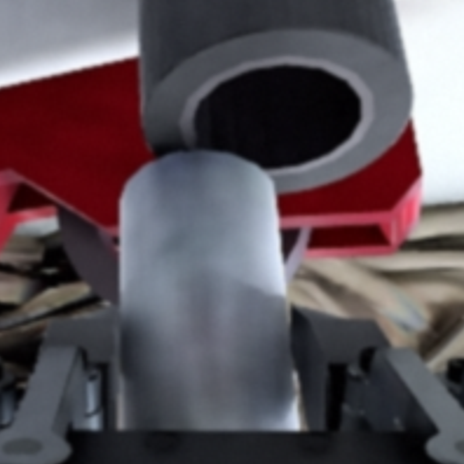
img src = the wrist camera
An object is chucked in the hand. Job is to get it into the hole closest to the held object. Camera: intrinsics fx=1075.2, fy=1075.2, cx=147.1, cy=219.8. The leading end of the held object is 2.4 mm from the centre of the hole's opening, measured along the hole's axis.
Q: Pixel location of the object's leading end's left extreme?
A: (124, 198)
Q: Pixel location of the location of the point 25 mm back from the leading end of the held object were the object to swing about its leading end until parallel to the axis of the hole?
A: (203, 286)
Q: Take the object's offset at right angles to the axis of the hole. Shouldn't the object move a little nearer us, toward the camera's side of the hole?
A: Yes
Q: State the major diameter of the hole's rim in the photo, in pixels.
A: 171
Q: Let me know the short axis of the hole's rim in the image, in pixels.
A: 103
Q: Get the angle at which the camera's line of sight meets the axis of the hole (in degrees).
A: 53
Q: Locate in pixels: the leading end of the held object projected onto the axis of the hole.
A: (277, 129)
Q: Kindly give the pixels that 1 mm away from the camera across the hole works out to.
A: 2.8
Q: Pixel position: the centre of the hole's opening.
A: (276, 120)
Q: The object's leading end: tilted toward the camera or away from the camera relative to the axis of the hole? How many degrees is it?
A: 3° away
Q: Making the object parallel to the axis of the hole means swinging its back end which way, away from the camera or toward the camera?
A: away
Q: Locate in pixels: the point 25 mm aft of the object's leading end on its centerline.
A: (202, 283)
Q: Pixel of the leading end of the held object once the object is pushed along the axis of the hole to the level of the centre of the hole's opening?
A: (197, 183)
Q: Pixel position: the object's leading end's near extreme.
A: (191, 145)
